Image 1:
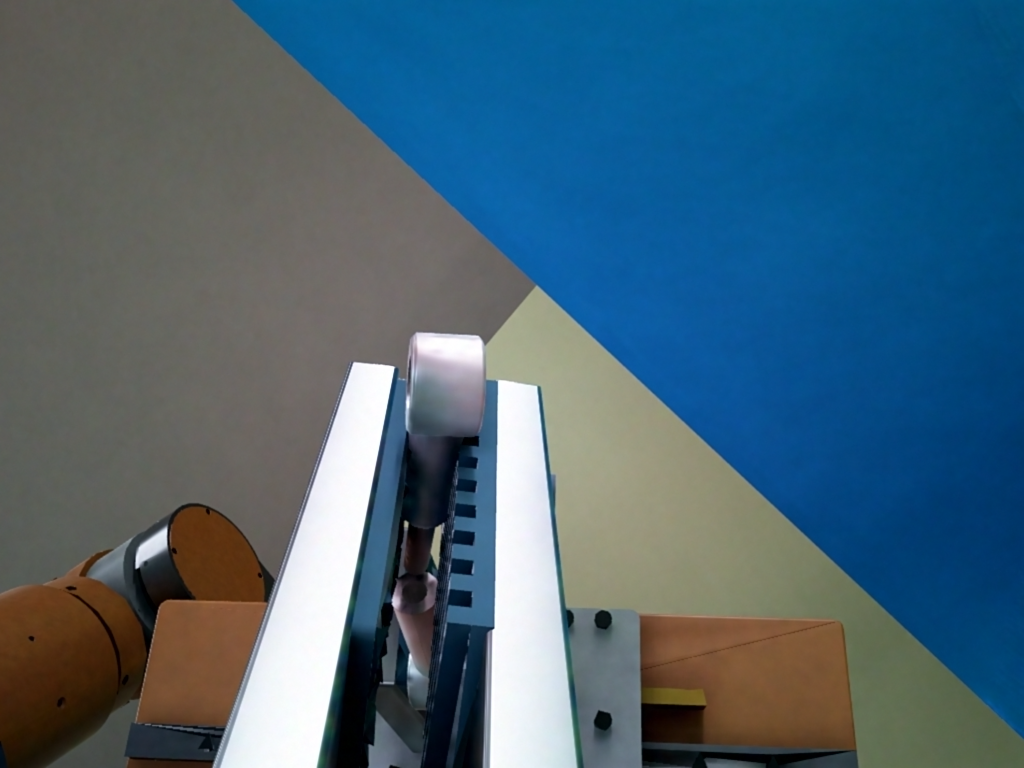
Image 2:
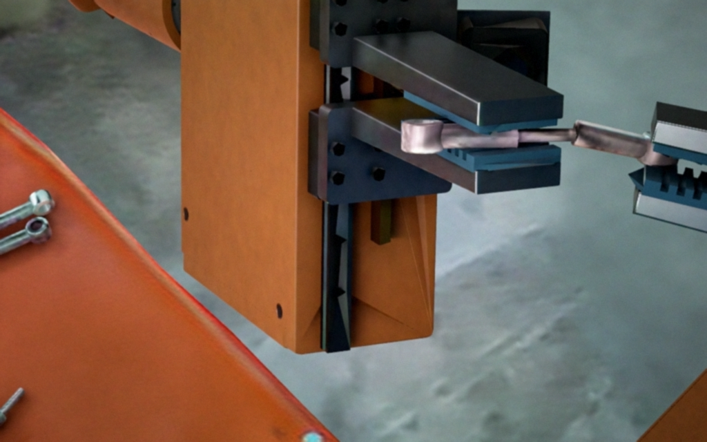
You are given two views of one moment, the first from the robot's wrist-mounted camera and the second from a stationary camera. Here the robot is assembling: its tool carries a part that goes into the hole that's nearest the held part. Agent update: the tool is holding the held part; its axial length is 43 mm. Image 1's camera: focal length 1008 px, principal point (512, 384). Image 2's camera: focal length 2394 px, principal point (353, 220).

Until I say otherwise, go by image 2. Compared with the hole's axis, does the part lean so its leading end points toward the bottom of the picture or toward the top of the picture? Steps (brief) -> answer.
Leading end at (576, 134)
30 mm back along its center line: (454, 135)
If it were straight, that would be at (457, 112)
The difference has a component of 23.2 px toward the bottom of the picture
At about 4.12 px/mm, that's 23.2 / 4.12 = 5.6 mm
Its rear end leans asin(5.6 / 30) = 11° that way, so its leading end points toward the top of the picture
So: Up

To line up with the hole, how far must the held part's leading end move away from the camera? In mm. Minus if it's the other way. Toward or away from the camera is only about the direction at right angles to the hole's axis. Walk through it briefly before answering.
Image 2: leading end at (576, 134), hole at (575, 132)
Image 1: leading end at (415, 565), hole at (414, 592)
Let g be the gap along the axis, d the offset away from image 2's camera, and s the offset downward in image 2
s ≈ 0.6 mm
In image 2 it looks -0.2 mm out along the axis: 0.97 g + 0.23 d = -0.2
In image 1 it looks 3.4 mm out along the axis: 0.49 g - 0.87 d - 0.1 s = 3.4
Solving: g = 0.7 mm, d = -3.6 mm
So: 3.6

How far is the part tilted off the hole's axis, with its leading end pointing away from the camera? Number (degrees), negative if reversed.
-3
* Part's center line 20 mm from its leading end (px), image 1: (429, 481)
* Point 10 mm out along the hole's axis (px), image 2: (536, 125)
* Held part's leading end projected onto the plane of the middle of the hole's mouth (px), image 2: (578, 135)
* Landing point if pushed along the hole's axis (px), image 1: (416, 567)

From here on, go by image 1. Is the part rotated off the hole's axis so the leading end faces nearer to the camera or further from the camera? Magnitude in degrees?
4° further

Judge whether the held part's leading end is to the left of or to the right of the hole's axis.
Right
